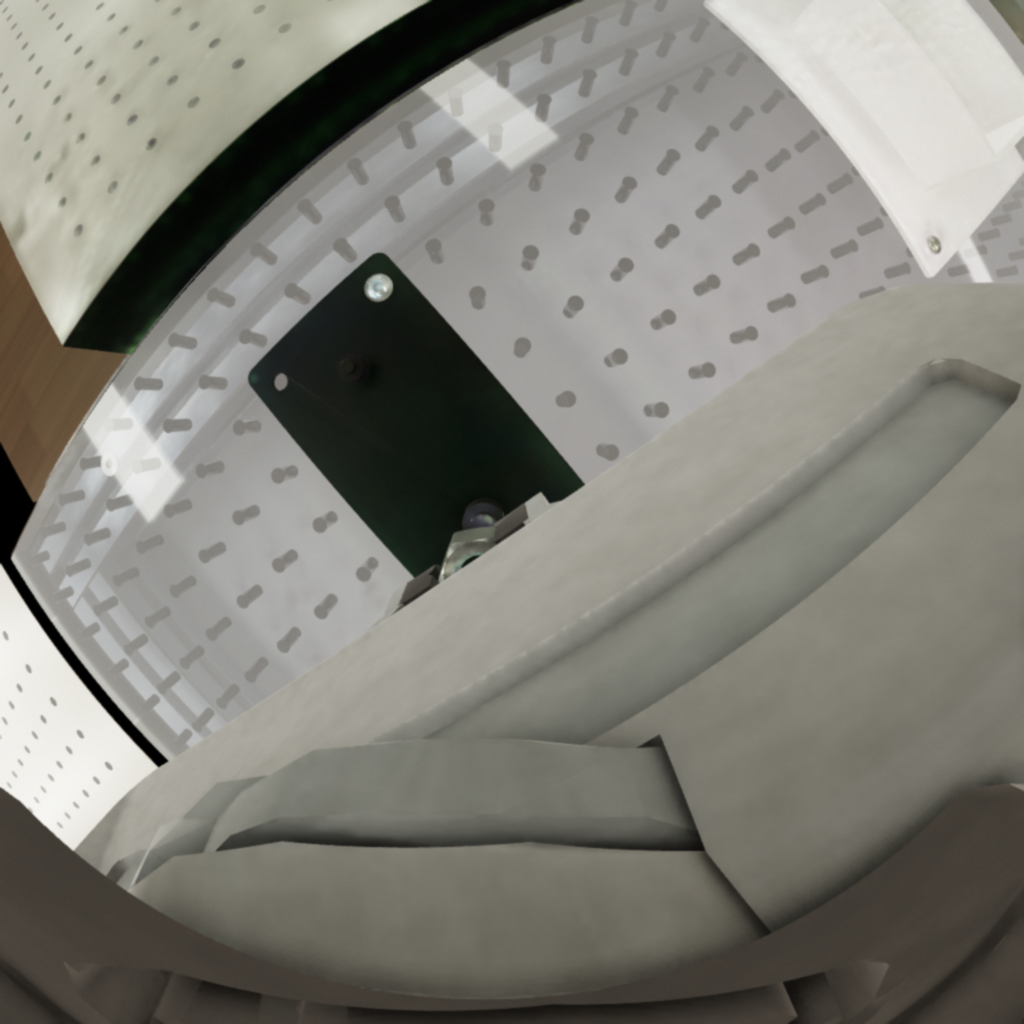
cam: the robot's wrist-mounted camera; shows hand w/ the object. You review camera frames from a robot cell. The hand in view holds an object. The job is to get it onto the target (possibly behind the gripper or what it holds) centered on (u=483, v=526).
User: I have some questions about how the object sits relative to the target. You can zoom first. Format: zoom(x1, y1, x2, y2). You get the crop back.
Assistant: zoom(420, 490, 560, 630)
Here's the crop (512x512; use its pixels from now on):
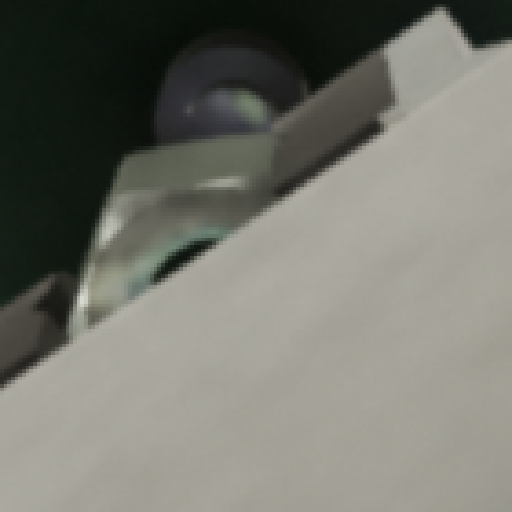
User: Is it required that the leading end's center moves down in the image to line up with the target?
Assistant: No
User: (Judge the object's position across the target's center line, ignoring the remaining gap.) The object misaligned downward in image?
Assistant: Yes
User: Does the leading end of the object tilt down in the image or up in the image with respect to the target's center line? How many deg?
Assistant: 5 deg up
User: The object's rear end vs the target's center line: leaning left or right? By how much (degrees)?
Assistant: 1 deg right
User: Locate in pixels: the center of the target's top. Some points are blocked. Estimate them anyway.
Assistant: (230, 134)
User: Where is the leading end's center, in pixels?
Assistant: (222, 261)
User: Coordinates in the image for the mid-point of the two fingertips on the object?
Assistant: (234, 268)
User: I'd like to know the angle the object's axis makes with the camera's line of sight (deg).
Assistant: 21
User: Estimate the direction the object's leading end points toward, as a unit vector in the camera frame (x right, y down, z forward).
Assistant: [-0.04, -0.27, 0.96]
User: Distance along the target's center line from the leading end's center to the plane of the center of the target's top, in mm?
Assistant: Hard to tell from nearly end-on: roughly 21 to 39 mm. A side view would help.
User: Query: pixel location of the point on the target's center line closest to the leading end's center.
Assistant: (221, 230)
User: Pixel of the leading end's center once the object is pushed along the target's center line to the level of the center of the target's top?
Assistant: (231, 159)
